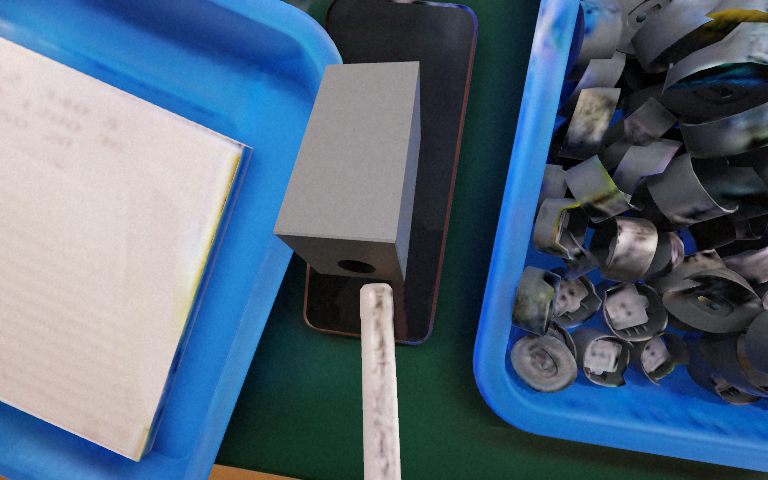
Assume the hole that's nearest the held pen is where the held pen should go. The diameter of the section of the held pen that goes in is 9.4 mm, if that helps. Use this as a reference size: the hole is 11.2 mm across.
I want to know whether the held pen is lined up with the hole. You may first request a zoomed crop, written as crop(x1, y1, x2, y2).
crop(300, 240, 490, 430)
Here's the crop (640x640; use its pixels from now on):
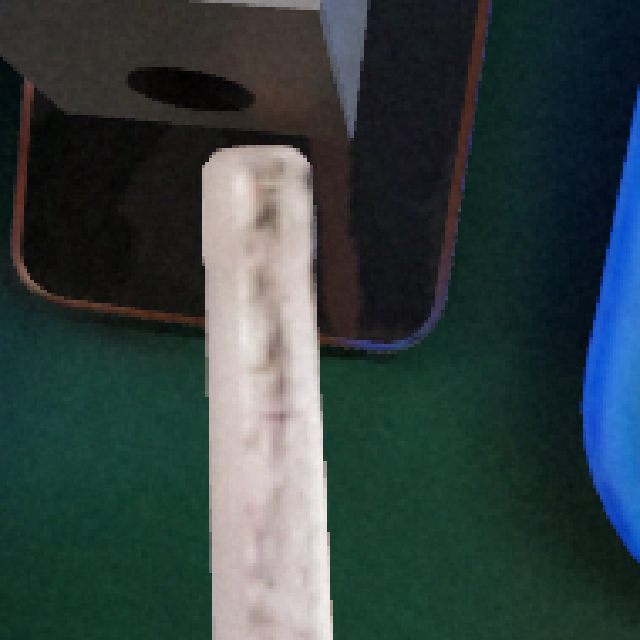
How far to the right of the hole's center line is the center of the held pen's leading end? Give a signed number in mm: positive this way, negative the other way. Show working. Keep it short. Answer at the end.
Leading end at (255, 150), hole at (190, 90)
Gap along the axis ≈ 3.9 mm
Pushed straight in, it lands at (262, 105)
Its miss has a component of 73.6 px to the right
Scale that way ≈ 11.9 px/mm
Offset = 73.6 / 11.9 = 6.2 mm
Answer: 6.2
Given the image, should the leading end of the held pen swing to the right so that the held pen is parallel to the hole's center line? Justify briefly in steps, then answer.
Leading end at (255, 150)
30 mm back along its center line: (268, 555)
If it were straight, that would be at (193, 562)
The difference has a component of 76.4 px to the right
At about 13.73 px/mm, that's 76.4 / 13.73 = 5.6 mm
Its back end leans asin(5.6 / 30) = 11° that way, so its leading end points to the left
Answer: Yes
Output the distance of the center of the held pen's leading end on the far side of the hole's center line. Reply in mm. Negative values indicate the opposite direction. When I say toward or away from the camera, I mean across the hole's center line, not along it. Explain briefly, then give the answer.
Leading end at (255, 150), hole at (190, 90)
Gap along the axis ≈ 3.9 mm
Pushed straight in, it lands at (262, 105)
Its miss has a component of 3.4 px further from the camera
Scale that way ≈ 3.41 px/mm
Offset = 3.4 / 3.41 = 1.0 mm
Answer: 1.0
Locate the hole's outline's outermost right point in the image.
(256, 101)
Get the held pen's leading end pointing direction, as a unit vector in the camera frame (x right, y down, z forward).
[-0.04, -0.96, 0.27]
